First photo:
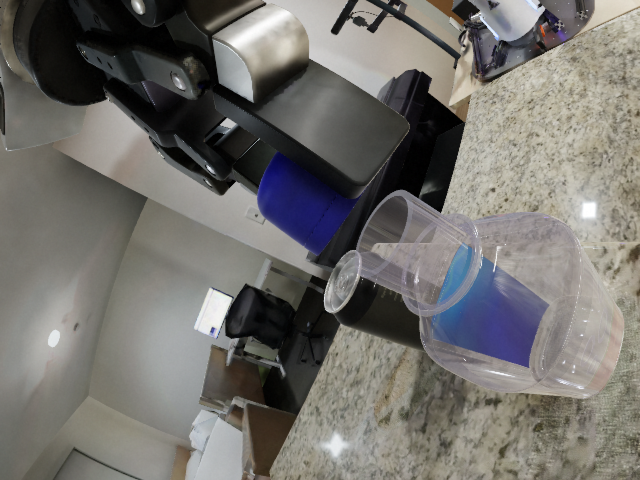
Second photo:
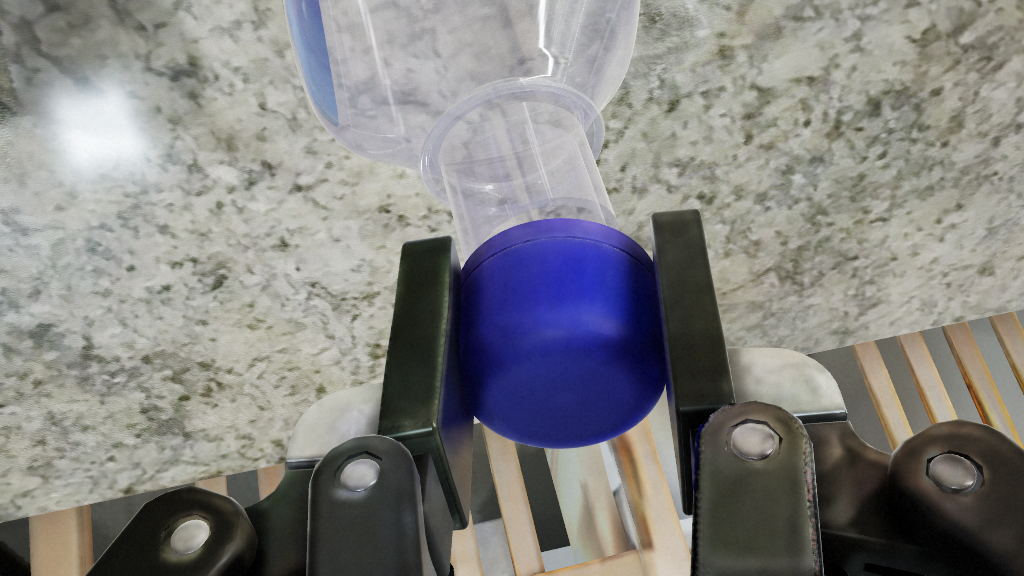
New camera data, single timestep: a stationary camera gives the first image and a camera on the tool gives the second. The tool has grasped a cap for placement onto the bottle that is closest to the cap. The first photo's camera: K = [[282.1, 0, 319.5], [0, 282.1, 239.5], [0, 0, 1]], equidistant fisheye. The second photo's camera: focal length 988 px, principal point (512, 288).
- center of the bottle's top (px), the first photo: (380, 232)
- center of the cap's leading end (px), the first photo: (351, 205)
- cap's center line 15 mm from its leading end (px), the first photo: (302, 173)
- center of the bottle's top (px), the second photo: (542, 249)
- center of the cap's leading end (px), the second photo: (557, 292)
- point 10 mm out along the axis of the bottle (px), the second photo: (558, 300)
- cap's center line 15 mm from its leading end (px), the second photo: (561, 368)
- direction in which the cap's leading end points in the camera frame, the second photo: [-0.01, -0.72, 0.70]
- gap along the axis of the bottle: 10.2 mm
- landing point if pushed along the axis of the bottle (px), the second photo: (541, 240)
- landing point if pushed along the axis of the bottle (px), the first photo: (383, 223)
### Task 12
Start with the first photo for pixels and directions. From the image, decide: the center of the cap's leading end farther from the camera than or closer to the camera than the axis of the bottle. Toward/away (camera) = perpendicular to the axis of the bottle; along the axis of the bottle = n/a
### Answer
farther
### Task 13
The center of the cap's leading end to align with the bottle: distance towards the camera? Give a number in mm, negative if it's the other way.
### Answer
1.1
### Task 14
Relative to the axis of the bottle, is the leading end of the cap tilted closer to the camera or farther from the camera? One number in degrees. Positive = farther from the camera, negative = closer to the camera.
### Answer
-15
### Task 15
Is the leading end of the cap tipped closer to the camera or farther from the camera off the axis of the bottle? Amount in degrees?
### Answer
15° closer
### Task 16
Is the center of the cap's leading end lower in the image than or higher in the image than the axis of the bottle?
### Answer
higher
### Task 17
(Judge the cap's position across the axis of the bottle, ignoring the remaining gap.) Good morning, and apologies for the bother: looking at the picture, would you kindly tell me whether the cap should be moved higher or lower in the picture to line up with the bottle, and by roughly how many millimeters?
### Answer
Lower, by 2.4 mm
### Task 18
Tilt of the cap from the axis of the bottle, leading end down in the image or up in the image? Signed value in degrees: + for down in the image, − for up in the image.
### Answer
6
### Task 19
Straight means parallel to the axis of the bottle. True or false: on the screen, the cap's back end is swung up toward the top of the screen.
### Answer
True
